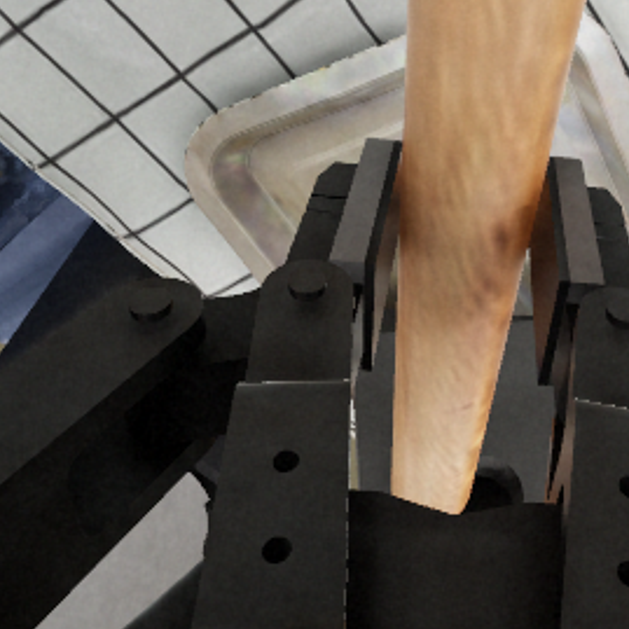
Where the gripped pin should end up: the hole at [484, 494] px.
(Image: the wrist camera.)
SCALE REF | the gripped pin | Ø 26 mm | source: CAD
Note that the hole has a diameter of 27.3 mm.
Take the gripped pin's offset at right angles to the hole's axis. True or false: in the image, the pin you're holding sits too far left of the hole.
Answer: True

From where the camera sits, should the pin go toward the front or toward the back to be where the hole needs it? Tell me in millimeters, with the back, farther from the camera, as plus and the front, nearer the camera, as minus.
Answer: +6.9 mm
